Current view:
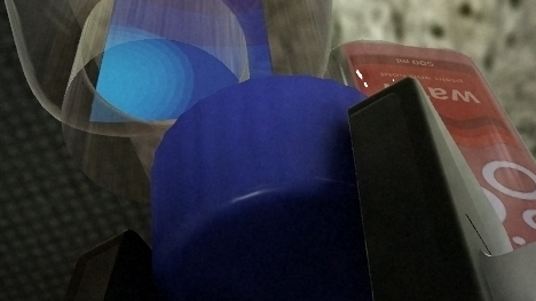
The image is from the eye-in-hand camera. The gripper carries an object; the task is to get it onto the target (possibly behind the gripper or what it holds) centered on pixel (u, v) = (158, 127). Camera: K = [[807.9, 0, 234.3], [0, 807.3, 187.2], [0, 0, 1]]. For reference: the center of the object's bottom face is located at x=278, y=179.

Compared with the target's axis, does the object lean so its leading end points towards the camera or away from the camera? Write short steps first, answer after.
Leading end at x=278, y=179
10 mm back along its center line: x=288, y=240
If it were straight, that would be at x=286, y=231
The difference has a component of 9.1 px away from the camera
At about 6.95 px/mm, that's 9.1 / 6.95 = 1.3 mm
Its back end leans asin(1.3 / 10) = 7° that way, so its leading end points towards the camera
=> towards

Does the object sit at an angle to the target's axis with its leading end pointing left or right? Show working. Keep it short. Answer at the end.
Leading end at x=278, y=179
10 mm back along its center line: x=288, y=240
If it were straight, that would be at x=286, y=231
The difference has a component of 2.4 px right
At about 8.96 px/mm, that's 2.4 / 8.96 = 0.3 mm
Its back end leans asin(0.3 / 10) = 2° that way, so its leading end points left
=> left

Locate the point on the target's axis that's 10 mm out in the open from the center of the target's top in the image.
x=155, y=170

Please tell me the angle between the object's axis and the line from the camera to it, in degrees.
43°

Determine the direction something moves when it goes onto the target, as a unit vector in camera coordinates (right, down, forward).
[-0.04, -0.59, 0.81]

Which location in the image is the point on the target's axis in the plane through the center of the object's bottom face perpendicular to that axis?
x=154, y=182

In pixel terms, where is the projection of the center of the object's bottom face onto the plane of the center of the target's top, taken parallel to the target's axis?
x=271, y=124
